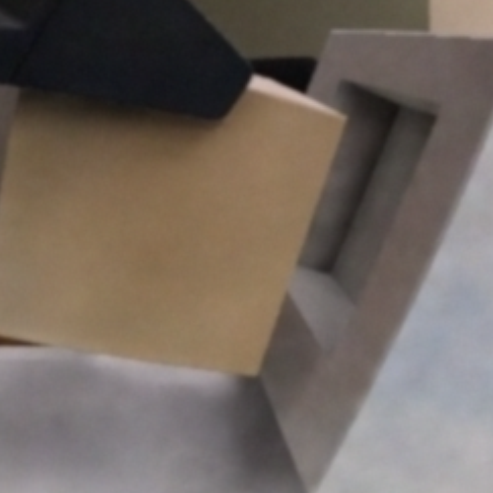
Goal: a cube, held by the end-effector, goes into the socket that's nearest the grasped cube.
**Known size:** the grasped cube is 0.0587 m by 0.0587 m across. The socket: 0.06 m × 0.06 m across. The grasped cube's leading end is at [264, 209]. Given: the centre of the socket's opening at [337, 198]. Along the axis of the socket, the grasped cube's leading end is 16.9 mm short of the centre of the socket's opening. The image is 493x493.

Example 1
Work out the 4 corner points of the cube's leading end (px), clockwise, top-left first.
[272, 80], [348, 117], [256, 377], [214, 265]
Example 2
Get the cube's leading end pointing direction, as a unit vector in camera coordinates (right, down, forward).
[0.91, 0.20, 0.37]
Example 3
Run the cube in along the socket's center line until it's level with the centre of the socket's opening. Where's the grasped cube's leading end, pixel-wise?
[324, 228]
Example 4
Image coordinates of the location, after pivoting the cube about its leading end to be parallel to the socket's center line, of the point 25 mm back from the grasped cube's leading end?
[167, 179]
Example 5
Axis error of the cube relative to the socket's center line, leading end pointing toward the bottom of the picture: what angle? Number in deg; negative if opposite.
-4
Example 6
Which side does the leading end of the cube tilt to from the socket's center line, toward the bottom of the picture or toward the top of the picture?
Up
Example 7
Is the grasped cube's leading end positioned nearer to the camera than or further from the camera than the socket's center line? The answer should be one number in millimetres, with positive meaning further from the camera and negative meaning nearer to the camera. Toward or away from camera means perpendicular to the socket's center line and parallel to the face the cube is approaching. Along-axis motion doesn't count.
2
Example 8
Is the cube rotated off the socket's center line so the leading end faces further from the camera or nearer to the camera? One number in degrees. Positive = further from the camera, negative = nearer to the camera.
1
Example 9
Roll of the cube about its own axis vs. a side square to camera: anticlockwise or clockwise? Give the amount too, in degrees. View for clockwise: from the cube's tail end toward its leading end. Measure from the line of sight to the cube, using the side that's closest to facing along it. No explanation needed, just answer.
16° clockwise
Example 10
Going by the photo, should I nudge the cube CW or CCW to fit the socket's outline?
Nudge it 2° CCW.
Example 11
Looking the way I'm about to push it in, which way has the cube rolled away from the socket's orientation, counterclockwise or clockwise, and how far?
Clockwise, 2°.
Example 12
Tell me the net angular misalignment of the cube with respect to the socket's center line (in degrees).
4
